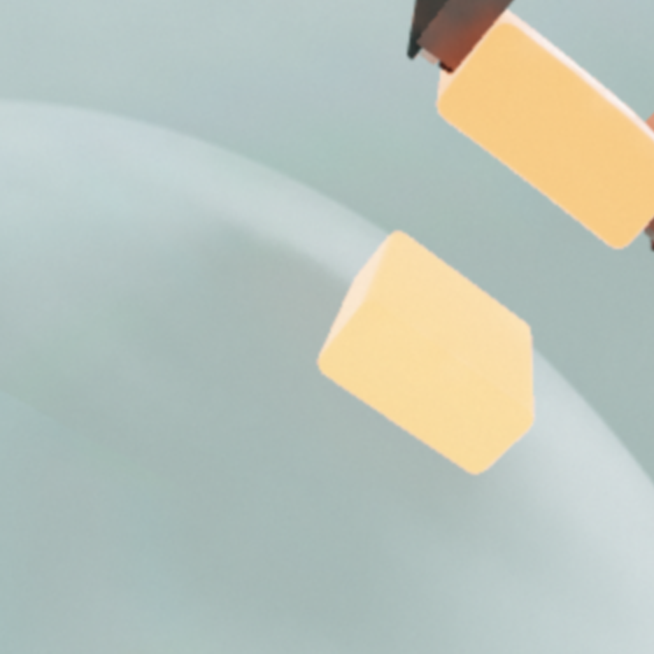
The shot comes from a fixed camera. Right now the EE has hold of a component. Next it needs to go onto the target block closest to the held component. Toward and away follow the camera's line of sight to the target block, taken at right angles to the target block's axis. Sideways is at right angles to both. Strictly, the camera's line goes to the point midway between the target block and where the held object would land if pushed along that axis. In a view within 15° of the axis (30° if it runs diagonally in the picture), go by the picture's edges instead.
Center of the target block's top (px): (463, 315)
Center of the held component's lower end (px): (520, 153)
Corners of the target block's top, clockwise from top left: (397, 224), (534, 325), (539, 423), (367, 301)
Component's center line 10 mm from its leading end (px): (565, 100)
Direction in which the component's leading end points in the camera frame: [-0.59, 0.69, 0.43]
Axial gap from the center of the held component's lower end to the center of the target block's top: 25.9 mm
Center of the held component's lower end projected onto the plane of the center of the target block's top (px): (413, 281)

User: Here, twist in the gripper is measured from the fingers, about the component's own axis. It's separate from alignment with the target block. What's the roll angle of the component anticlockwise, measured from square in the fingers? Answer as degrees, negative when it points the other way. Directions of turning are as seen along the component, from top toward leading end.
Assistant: 2

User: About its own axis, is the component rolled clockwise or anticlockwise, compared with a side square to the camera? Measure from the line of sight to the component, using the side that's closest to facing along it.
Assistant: Anticlockwise

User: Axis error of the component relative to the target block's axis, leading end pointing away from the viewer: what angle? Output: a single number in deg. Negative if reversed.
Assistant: -1

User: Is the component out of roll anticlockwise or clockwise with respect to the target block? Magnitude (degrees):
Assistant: 4° anticlockwise

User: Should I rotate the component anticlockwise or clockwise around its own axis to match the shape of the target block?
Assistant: Clockwise

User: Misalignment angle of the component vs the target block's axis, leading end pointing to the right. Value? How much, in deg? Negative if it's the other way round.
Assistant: 0
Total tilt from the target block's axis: 1°
